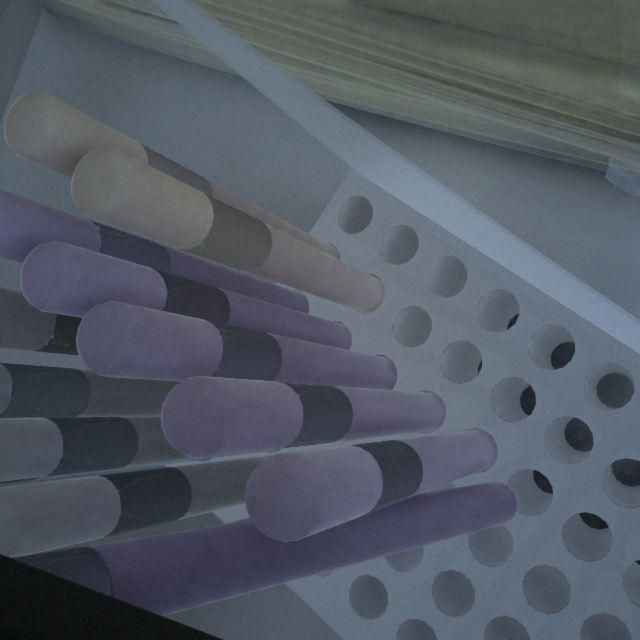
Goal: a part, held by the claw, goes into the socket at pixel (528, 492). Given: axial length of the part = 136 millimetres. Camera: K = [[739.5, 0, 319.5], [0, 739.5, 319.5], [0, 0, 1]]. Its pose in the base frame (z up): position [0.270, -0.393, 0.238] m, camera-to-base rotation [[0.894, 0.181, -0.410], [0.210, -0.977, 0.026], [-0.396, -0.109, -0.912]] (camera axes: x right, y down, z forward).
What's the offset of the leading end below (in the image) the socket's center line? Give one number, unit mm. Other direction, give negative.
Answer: 1.9
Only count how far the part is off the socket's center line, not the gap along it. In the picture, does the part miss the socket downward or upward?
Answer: It misses downward in the picture.
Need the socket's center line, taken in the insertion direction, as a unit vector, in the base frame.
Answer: [0.00, 0.00, -1.00]
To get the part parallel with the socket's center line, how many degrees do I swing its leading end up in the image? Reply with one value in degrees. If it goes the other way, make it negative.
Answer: 0
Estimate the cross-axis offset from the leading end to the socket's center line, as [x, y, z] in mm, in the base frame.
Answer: [4.8, 3.1, 0.0]
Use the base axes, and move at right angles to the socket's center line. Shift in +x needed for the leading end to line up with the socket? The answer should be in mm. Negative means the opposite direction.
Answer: 4.8
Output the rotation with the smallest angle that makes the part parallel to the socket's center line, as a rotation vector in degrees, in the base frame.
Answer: [-3, 15, 0]
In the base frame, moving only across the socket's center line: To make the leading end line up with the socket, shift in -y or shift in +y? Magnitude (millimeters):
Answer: 3.1 mm +y
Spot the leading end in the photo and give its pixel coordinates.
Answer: (500, 502)
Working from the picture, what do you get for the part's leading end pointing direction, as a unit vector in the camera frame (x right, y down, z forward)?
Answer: [0.62, 0.10, 0.78]
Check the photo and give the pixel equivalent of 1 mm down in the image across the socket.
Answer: 4.9
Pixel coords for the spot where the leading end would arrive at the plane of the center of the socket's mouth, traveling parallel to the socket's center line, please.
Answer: (502, 500)
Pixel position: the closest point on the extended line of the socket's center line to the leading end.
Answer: (526, 494)
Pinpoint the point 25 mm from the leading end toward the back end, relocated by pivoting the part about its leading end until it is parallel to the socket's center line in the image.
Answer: (475, 519)
